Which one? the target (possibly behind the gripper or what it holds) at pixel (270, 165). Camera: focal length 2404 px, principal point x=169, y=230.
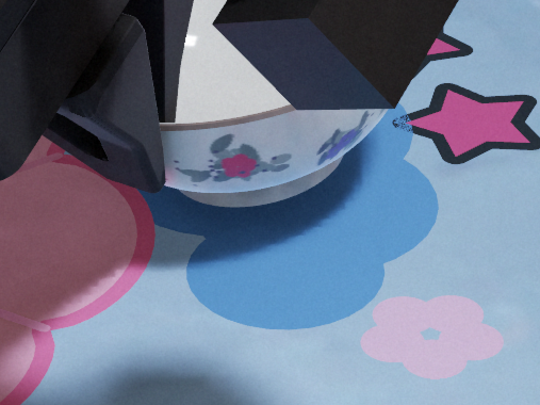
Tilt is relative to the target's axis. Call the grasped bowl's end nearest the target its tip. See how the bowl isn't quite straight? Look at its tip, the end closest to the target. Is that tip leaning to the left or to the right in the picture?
Right
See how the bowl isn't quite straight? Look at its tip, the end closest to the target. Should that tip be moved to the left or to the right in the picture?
Left
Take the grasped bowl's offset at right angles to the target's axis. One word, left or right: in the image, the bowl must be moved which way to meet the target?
right
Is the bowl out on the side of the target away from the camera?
No
